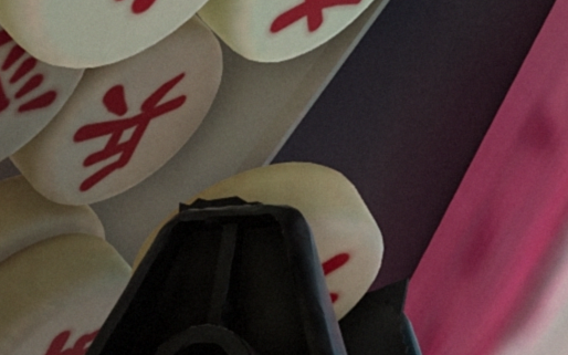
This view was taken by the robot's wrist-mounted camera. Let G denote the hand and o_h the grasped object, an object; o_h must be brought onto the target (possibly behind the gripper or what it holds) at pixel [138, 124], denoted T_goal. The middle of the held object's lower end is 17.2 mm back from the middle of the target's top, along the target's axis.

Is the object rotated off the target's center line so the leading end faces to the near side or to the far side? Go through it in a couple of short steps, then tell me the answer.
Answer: If it were straight, the object would be seen about 68° from end-on
It's seen about 60° from end-on
Its back end leans 68 - 60 = 8° to the near side, so its leading end points to the far side
=> far side
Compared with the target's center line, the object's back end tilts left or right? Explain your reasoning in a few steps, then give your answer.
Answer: Leading end at [240, 236]
10 mm back along its center line: [278, 312]
If it were straight, that would be at [301, 302]
The difference has a component of 23.4 px left
At about 9.73 px/mm, that's 23.4 / 9.73 = 2.4 mm
Its back end leans asin(2.4 / 10) = 14° that way, so its leading end points right
=> left
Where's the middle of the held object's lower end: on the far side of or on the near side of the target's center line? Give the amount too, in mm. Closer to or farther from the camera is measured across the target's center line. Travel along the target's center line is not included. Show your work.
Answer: Leading end at [240, 236], target at [138, 124]
Gap along the axis ≈ 17.2 mm
Pushed straight on, it lands at [144, 133]
Its miss has a component of 11.0 px to the far side
Scale that way ≈ 4.23 px/mm
Offset = 11.0 / 4.23 = 2.6 mm
=> far side, 2.6 mm
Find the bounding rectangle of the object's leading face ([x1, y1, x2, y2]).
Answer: [125, 154, 350, 310]
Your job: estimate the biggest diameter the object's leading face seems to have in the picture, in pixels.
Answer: 245 px
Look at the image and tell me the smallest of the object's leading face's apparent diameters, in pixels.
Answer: 122 px
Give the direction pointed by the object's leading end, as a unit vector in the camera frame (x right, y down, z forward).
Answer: [-0.39, -0.70, 0.60]
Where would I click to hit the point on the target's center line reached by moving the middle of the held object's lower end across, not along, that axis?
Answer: [235, 229]
